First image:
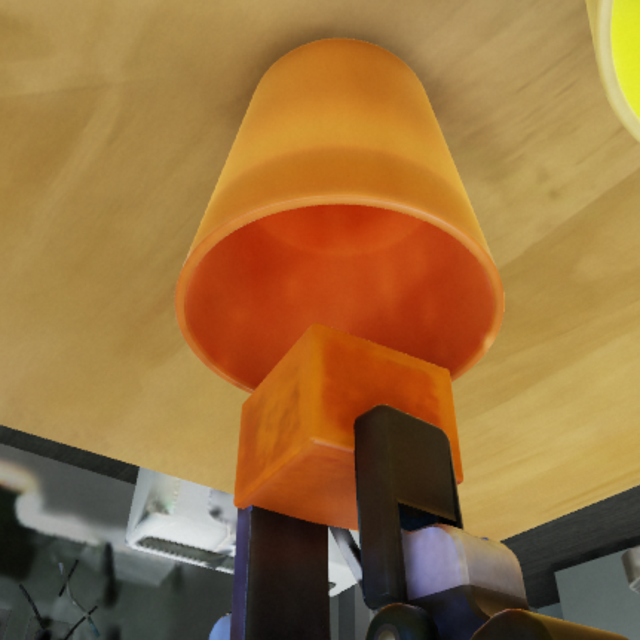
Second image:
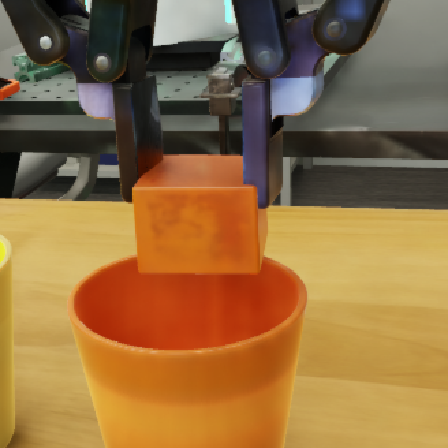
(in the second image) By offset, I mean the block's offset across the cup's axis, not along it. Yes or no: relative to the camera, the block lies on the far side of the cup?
Yes

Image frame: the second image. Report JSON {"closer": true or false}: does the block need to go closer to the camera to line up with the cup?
{"closer": true}

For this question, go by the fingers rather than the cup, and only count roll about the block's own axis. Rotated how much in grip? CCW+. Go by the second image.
+10°

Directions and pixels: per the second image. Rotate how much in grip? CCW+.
-10°

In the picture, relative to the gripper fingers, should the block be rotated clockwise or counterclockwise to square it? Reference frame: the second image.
It should be rotated clockwise.

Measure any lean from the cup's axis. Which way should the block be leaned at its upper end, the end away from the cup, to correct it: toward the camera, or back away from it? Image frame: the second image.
Toward the camera

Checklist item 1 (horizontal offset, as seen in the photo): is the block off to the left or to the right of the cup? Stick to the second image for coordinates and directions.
Right
